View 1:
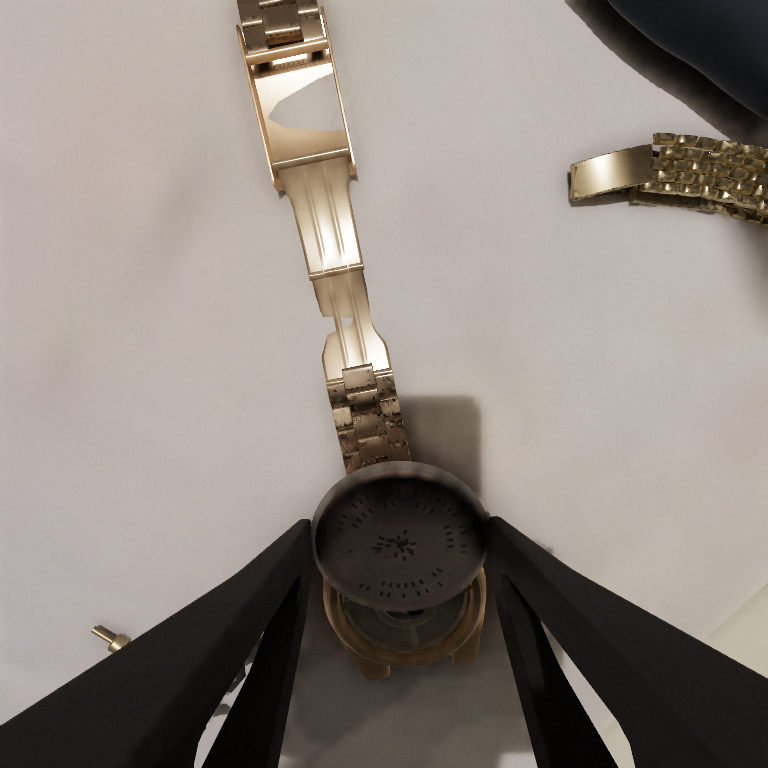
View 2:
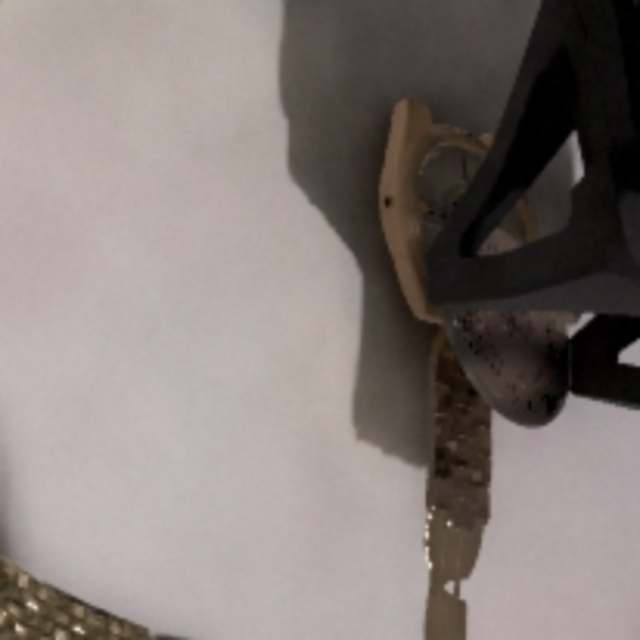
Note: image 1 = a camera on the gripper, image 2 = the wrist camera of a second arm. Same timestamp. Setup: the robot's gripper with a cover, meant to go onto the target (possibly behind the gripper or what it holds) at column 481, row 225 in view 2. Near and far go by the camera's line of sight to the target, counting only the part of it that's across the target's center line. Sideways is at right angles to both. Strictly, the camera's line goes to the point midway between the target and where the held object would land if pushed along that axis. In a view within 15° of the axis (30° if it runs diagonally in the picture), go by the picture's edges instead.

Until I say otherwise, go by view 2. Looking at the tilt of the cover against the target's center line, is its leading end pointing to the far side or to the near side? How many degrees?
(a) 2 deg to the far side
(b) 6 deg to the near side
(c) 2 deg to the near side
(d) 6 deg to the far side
b

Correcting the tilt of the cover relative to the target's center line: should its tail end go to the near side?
yes

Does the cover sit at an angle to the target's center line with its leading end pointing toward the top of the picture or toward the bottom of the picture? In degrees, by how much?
7 deg down

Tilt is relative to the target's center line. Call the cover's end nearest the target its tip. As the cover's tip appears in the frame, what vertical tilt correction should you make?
Tip tilted up

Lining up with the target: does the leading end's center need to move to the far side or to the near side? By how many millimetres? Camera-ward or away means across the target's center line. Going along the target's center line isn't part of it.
13.7 mm to the far side

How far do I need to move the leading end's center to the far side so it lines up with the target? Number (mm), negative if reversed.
13.7
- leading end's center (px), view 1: [399, 539]
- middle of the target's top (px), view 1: [405, 601]
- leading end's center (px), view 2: [505, 322]
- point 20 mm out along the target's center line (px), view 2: [533, 210]
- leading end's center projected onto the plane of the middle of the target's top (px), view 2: [479, 326]
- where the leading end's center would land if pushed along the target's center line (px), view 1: [398, 522]
